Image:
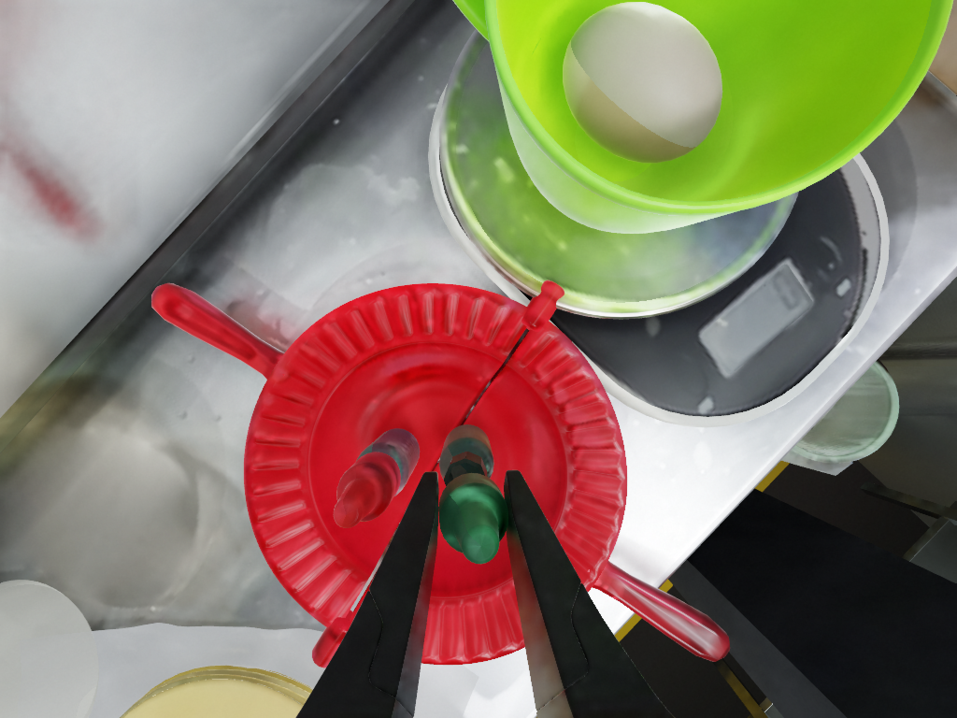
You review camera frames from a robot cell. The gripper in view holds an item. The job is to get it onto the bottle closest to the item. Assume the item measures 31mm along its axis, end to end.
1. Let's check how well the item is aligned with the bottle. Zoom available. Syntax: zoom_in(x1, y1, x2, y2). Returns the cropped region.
zoom_in(400, 450, 570, 620)
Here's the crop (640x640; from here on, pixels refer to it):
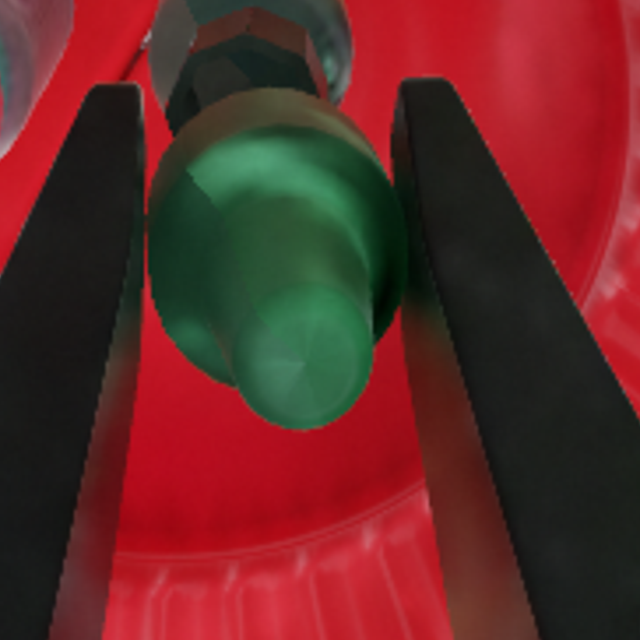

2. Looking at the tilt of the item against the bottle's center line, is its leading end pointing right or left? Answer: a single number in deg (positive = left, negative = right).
3

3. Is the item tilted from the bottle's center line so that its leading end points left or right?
left

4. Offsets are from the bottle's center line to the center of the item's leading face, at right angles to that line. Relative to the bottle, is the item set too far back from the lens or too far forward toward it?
Too far back from the lens, 1 mm.

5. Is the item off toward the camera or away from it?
away
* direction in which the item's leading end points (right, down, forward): [-0.05, 0.09, 0.99]
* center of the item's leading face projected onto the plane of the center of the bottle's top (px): (275, 131)
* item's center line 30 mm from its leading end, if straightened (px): (248, 393)
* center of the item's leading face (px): (267, 206)
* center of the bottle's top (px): (244, 114)
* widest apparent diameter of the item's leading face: 251 px
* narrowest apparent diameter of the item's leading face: 237 px

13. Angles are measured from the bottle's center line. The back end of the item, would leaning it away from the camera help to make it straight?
Yes

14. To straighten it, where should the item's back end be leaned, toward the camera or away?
It should be leaned away from the camera.
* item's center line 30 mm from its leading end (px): (280, 352)
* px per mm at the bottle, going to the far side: 10.2
